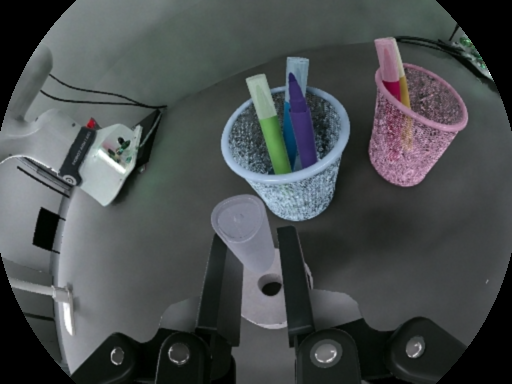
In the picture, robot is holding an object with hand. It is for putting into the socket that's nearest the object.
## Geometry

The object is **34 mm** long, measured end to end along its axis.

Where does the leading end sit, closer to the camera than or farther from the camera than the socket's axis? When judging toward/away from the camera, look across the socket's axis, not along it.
closer
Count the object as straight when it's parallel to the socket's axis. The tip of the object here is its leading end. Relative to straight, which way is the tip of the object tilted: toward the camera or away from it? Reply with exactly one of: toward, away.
away
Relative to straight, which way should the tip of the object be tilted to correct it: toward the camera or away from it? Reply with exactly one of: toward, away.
toward
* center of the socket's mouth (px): (270, 284)
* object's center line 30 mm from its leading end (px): (241, 223)
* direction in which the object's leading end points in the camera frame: [0.17, 0.62, 0.77]
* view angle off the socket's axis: 19°
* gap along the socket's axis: 55.8 mm
